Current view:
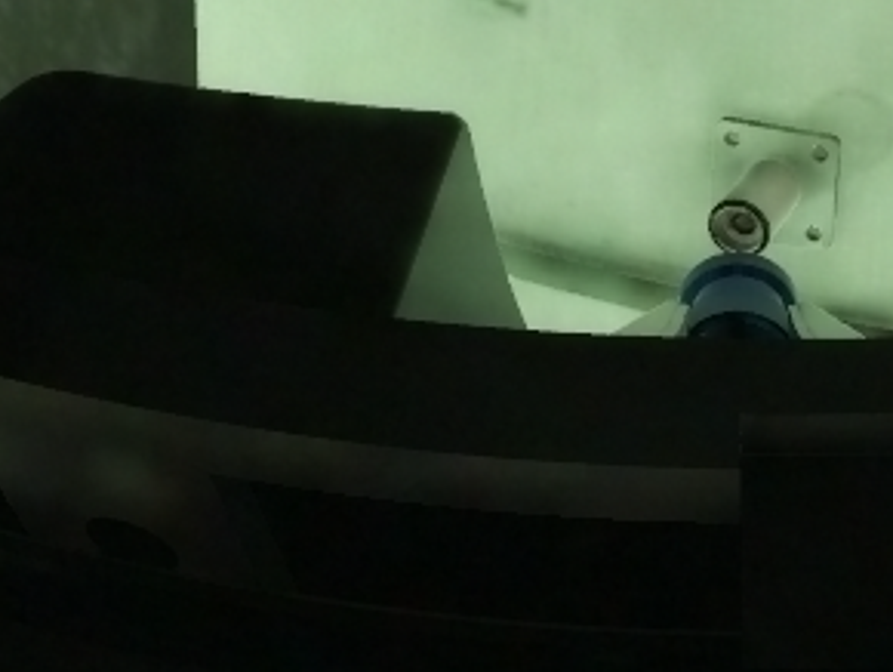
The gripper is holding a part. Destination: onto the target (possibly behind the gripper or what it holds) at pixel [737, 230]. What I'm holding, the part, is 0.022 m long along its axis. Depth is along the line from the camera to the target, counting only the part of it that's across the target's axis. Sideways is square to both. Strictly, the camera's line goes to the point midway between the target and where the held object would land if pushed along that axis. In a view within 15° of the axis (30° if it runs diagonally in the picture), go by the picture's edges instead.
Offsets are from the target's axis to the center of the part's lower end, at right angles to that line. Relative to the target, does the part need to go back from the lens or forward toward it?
Forward toward the lens, 2.4 mm.
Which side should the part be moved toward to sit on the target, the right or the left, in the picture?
left
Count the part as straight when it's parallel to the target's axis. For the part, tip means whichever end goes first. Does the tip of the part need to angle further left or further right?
Further right
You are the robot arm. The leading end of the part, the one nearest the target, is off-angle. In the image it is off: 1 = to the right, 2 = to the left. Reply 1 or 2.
2
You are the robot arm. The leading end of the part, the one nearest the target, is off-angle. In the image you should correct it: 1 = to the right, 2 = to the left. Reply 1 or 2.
1
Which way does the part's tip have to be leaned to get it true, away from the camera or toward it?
Toward
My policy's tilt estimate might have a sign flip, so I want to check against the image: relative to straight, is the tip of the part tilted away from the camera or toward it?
The tip is tilted away from the camera.
